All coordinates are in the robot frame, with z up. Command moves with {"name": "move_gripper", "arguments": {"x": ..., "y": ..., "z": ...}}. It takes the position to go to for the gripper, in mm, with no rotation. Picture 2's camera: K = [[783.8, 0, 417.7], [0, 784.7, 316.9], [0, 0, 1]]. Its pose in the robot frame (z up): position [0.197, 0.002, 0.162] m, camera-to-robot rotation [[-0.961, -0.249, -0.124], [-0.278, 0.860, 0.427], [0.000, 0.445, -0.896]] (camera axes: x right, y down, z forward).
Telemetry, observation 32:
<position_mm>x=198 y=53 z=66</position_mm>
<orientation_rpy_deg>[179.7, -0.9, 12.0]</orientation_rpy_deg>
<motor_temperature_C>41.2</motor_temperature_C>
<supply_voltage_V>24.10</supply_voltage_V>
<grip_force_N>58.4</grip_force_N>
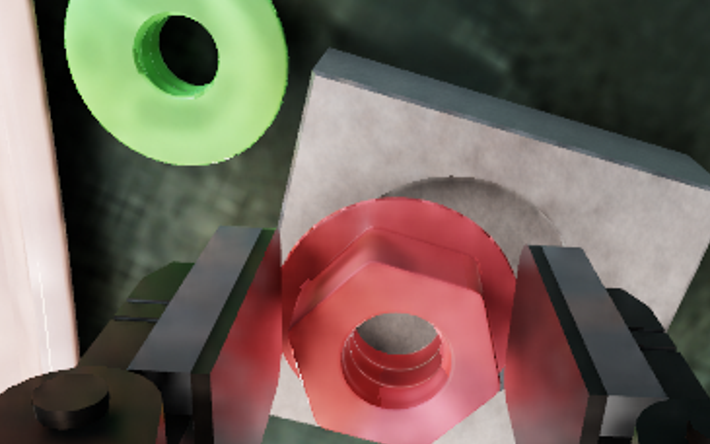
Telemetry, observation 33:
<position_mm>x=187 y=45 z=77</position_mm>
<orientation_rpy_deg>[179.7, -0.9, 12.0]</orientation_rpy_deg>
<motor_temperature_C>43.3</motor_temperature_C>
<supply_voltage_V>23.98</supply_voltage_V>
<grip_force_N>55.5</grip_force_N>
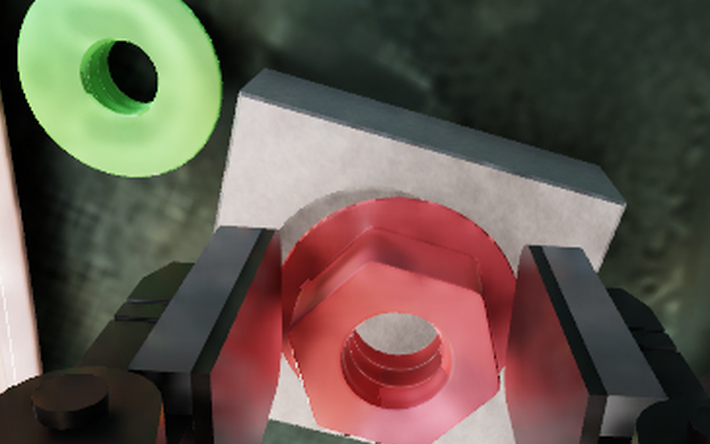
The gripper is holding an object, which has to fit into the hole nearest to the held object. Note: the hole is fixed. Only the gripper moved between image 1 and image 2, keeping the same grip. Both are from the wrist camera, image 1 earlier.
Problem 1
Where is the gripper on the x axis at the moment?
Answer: 187 mm
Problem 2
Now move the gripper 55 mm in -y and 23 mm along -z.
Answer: {"name": "move_gripper", "arguments": {"x": 187, "y": -10, "z": 54}}
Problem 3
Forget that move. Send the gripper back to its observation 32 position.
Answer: {"name": "move_gripper", "arguments": {"x": 198, "y": 53, "z": 66}}
